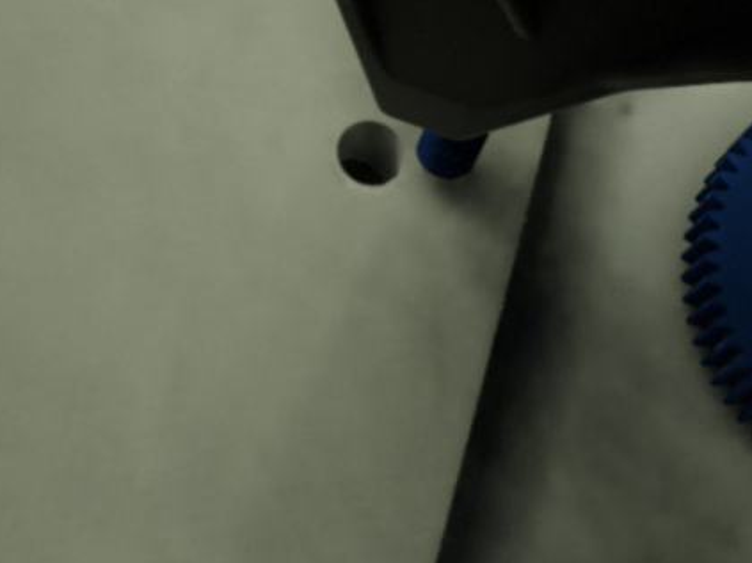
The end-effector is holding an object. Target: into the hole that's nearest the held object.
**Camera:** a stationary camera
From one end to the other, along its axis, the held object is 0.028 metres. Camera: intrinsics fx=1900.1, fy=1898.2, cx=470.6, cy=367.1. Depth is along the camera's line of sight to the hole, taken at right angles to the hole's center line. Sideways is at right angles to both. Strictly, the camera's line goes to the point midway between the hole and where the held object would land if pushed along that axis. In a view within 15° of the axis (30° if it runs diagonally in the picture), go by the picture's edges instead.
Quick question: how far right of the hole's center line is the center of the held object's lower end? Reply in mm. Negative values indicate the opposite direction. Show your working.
Leading end at [446, 153], hole at [371, 153]
Gap along the axis ≈ 2.7 mm
Pushed straight in, it lands at [441, 160]
Its miss has a component of 65.3 px right
Scale that way ≈ 7.5 px/mm
Offset = 65.3 / 7.5 = 8.7 mm
=> 8.7
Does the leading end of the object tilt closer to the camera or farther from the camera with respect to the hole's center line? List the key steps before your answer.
If it were straight, the object would be seen about 25° from end-on
It's seen about 32° from end-on
Its top leans 32 - 25 = 7° farther from the camera, so its leading end points closer to the camera
=> Closer
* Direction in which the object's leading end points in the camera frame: [-0.24, 0.38, 0.90]
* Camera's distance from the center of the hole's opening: 25.5 cm
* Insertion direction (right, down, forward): [-0.23, 0.26, 0.94]
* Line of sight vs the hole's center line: 24 deg
